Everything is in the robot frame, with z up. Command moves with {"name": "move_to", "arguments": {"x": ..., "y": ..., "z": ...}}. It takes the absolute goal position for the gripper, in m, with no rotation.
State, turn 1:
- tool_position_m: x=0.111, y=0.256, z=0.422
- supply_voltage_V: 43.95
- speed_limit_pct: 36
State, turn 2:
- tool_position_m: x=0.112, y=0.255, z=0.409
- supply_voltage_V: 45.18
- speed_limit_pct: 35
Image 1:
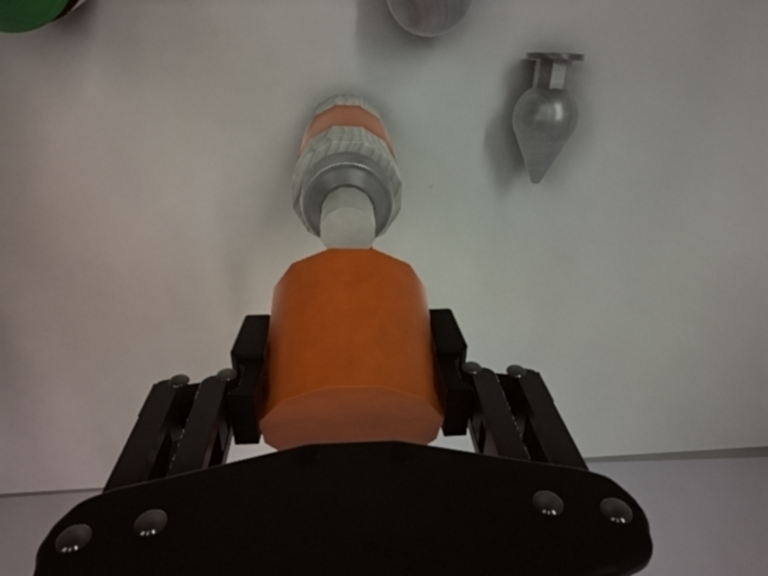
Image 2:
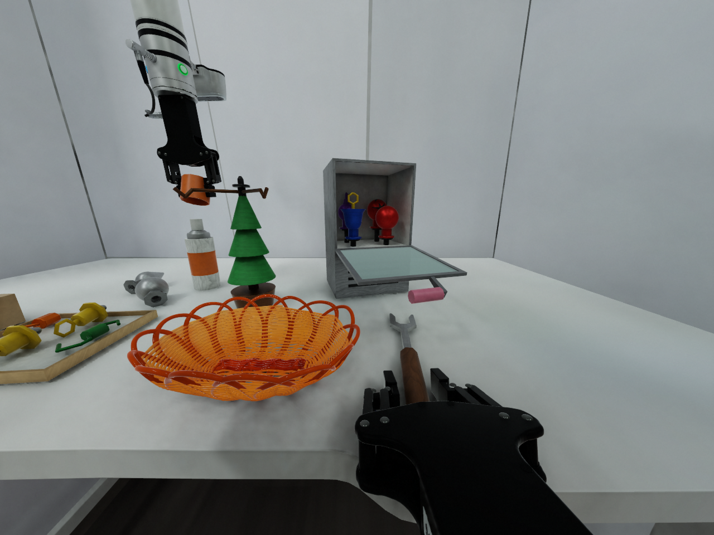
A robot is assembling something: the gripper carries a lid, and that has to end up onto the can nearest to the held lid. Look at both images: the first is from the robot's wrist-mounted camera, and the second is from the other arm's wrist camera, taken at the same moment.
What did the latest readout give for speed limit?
35%
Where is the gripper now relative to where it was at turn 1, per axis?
x=0.001, y=-0.001, z=-0.013
